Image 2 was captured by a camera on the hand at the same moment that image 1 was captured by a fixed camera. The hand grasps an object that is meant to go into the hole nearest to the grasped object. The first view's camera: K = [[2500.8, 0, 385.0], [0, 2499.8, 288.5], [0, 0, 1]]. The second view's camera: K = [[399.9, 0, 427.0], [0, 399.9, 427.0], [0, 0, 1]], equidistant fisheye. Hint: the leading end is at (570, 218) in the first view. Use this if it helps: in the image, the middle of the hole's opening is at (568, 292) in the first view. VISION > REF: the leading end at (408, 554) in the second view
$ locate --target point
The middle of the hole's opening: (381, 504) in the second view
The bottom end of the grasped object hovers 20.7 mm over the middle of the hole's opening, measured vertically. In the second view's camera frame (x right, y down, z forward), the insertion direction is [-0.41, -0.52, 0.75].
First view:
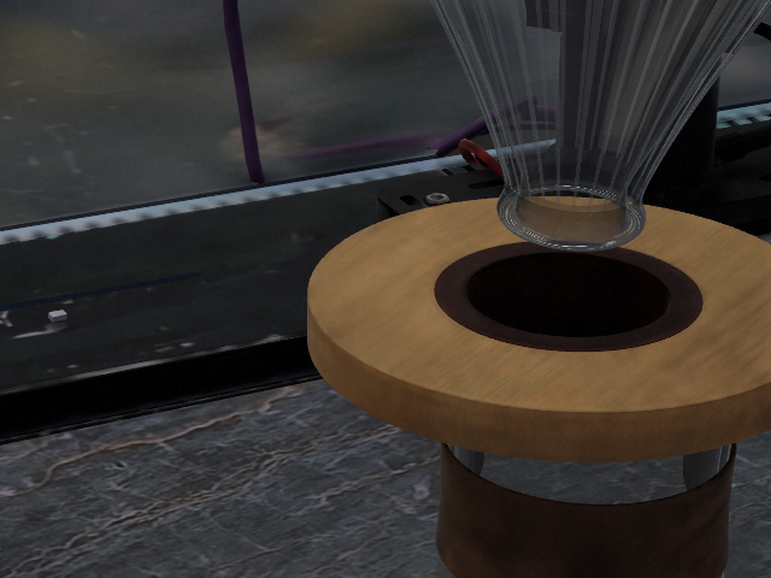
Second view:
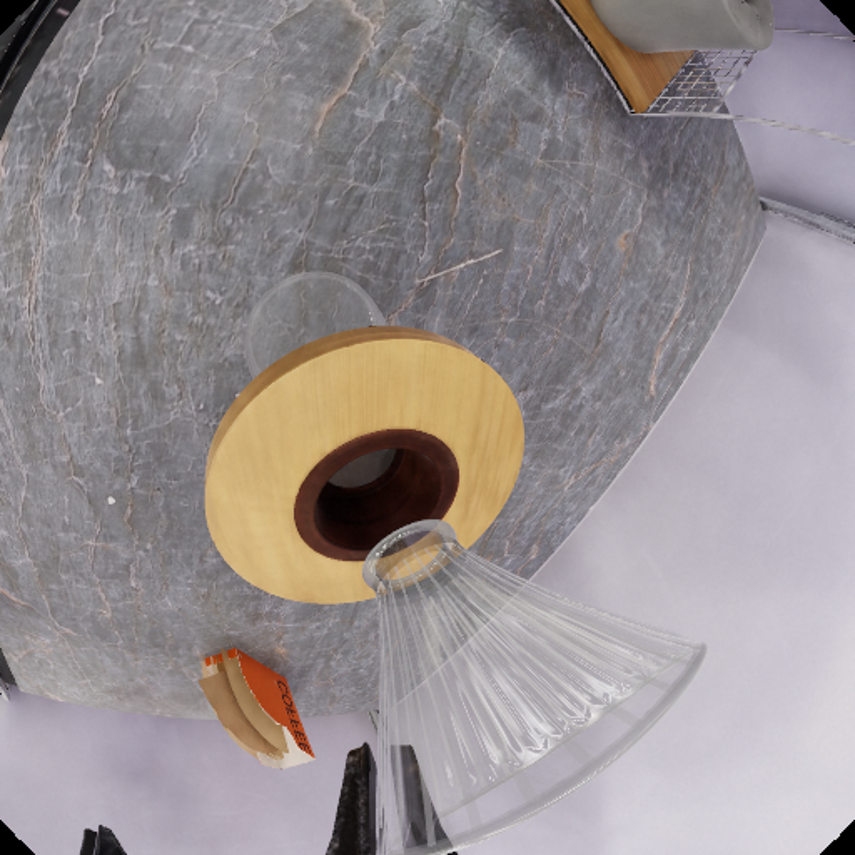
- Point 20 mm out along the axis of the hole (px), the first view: (572, 212)
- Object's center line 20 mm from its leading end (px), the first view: (578, 138)
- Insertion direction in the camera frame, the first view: [-0.02, 0.91, 0.41]
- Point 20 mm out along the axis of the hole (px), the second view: (402, 545)
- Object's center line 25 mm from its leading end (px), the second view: (446, 615)
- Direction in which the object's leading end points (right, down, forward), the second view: [-0.47, -0.55, 0.69]
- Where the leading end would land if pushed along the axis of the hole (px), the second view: (386, 512)
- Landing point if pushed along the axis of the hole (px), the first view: (566, 302)

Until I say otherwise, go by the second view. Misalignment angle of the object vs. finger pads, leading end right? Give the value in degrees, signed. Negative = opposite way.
-20

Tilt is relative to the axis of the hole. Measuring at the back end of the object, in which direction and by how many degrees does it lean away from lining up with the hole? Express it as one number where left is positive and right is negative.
-3°

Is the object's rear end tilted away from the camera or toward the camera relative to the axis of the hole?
Away

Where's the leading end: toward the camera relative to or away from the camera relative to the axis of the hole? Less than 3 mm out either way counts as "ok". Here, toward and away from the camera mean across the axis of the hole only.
Away

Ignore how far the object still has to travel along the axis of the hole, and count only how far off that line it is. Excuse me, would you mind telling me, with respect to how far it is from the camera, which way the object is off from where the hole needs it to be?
Too far from the camera

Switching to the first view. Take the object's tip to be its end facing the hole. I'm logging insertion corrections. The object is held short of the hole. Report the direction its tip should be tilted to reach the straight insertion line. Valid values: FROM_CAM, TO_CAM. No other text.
TO_CAM

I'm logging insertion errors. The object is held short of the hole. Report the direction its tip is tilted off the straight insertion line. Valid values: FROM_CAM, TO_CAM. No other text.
FROM_CAM
